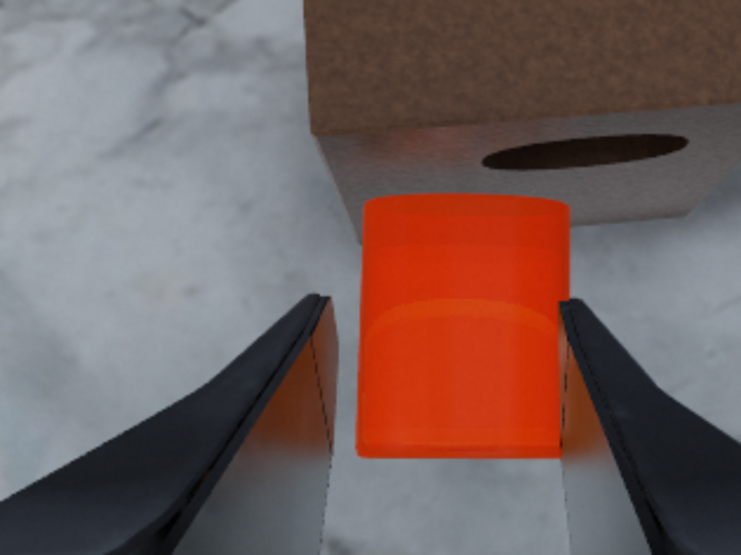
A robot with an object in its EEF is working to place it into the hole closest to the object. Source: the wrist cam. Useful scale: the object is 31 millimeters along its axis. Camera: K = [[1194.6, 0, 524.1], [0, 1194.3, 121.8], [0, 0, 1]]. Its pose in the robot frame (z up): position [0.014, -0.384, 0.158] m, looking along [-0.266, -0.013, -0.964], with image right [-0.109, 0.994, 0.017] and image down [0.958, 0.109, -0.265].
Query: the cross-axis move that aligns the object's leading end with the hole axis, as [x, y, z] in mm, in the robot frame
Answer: [-3.4, 15.8, -4.9]
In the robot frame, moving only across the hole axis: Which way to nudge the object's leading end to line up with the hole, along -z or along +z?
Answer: -z
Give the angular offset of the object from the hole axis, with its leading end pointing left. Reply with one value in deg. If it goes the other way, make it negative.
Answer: -6.1
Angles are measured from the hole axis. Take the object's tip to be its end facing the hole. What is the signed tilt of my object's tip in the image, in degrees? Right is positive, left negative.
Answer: 6.1°
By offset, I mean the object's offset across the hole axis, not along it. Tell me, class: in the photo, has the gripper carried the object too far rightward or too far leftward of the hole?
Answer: It has carried it too far leftward.
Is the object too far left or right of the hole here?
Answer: left
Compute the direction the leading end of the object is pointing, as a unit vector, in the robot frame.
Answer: [-0.99, -0.10, -0.01]
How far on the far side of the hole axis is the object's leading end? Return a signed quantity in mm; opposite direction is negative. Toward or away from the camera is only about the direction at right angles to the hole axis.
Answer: -6
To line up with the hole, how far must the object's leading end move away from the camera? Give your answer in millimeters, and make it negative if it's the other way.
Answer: +6
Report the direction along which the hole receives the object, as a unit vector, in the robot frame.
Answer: [-0.98, -0.21, 0.00]
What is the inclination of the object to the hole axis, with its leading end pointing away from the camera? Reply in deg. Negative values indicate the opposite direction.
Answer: +0.7
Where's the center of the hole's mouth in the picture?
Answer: (585, 153)
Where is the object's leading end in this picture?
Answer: (467, 205)
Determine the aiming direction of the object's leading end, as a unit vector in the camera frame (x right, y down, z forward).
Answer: [0.01, -0.96, 0.27]
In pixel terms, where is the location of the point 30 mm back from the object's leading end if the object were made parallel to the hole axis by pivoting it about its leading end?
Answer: (489, 449)
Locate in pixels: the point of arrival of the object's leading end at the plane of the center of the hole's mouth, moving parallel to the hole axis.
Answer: (462, 155)
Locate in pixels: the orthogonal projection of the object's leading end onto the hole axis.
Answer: (590, 201)
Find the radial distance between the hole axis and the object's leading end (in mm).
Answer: 17 mm
